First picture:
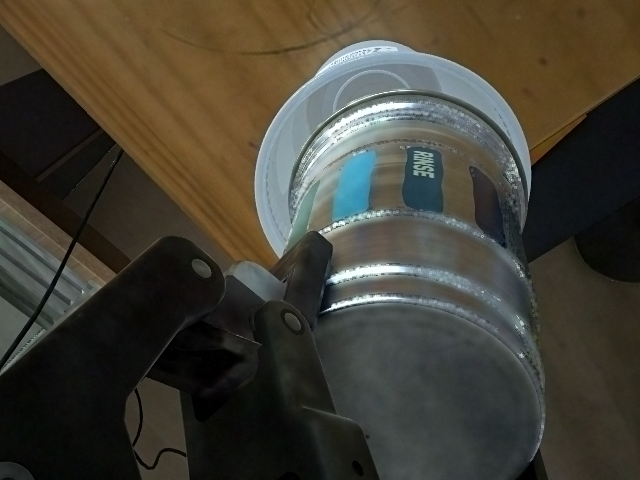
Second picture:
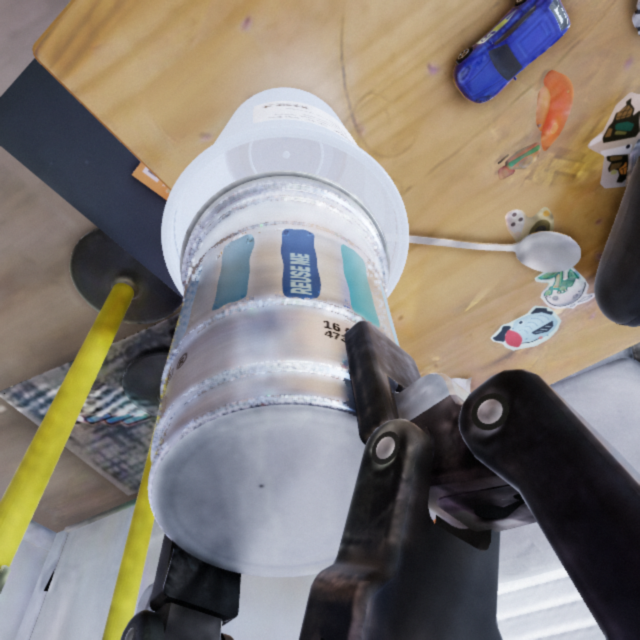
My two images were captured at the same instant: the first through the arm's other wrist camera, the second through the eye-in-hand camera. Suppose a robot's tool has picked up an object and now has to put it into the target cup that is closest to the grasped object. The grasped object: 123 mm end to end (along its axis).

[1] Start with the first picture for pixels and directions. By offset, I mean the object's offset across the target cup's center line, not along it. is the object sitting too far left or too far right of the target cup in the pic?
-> too far right

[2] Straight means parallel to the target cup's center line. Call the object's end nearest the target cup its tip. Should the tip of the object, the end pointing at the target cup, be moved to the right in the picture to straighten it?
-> No

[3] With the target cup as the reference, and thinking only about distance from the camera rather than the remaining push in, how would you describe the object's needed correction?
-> Closer to the camera
